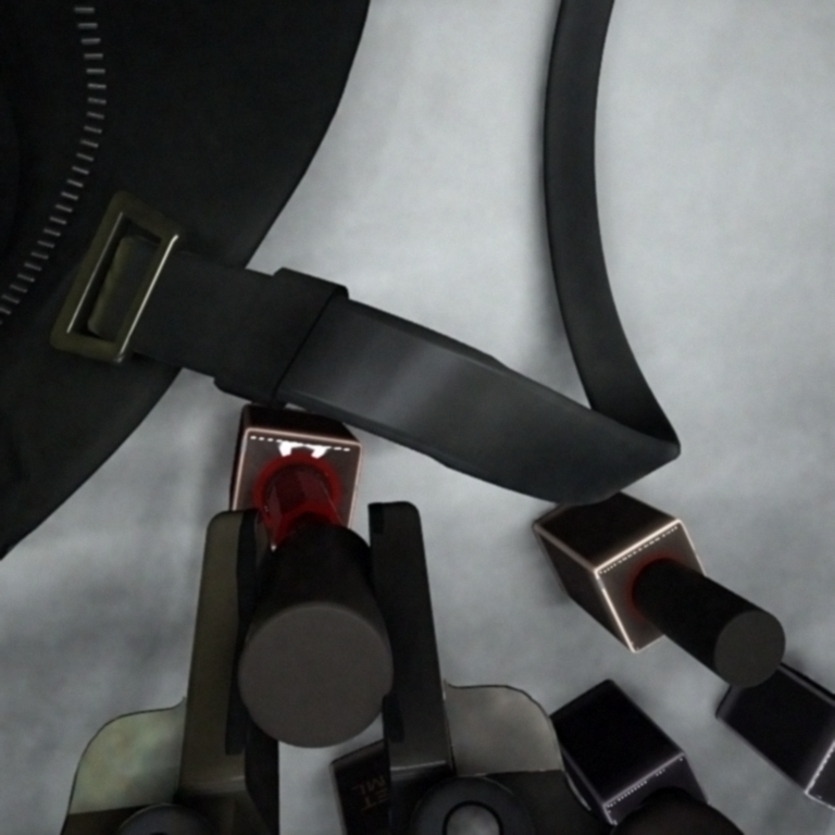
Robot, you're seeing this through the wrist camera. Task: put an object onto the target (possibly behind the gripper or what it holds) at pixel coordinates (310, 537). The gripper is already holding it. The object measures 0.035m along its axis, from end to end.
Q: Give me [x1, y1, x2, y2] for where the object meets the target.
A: [200, 430, 520, 750]
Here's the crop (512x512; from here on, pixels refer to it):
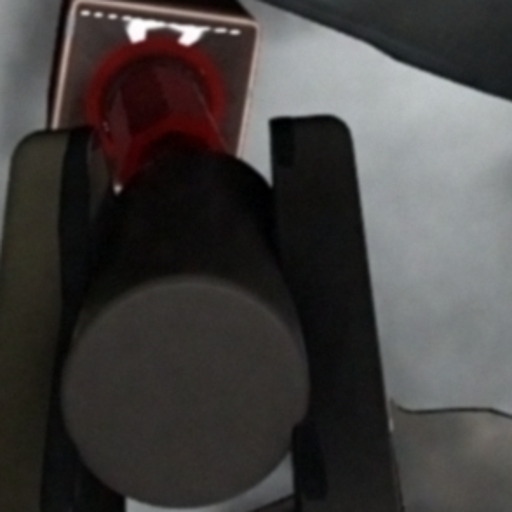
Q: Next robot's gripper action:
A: Tilt the object's back end 7° right and 3° to the far side, pivoting on its leading end. Then push it straight on.
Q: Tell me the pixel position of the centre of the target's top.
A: (177, 172)
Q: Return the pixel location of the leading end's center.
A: (196, 233)
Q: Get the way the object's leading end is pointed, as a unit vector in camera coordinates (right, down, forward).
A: [-0.10, -0.12, 0.99]
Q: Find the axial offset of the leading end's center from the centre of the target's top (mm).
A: 21 mm
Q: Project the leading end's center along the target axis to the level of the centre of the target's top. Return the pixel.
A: (176, 171)
